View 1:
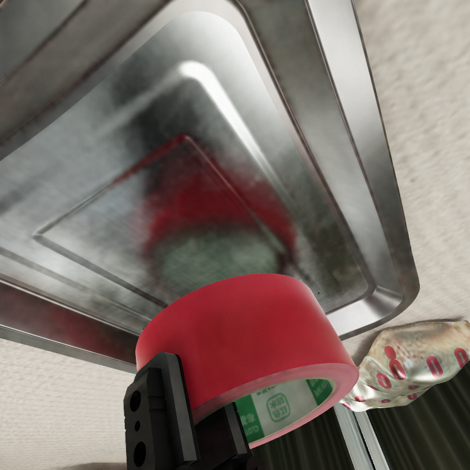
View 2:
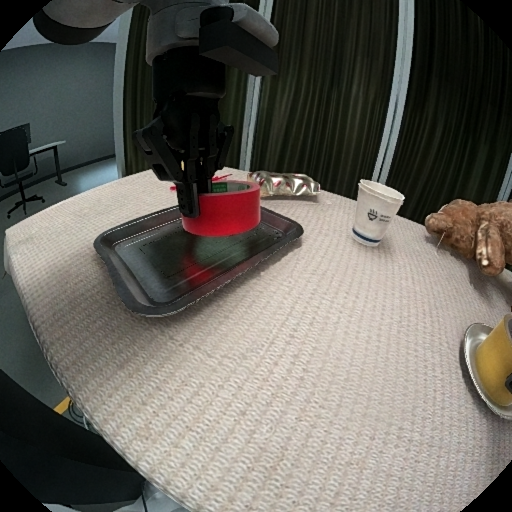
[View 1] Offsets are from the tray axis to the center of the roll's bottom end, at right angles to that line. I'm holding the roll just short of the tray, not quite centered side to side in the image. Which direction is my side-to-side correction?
Leftward.

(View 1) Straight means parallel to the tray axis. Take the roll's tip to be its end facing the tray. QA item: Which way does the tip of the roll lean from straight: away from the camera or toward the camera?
The tip leans 3.5° away from the camera.

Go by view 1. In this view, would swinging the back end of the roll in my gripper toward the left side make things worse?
No

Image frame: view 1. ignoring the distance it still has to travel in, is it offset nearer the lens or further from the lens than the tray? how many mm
further from the lens, 28.0 mm

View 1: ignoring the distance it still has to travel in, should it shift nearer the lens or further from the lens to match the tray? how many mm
nearer the lens, 28.0 mm
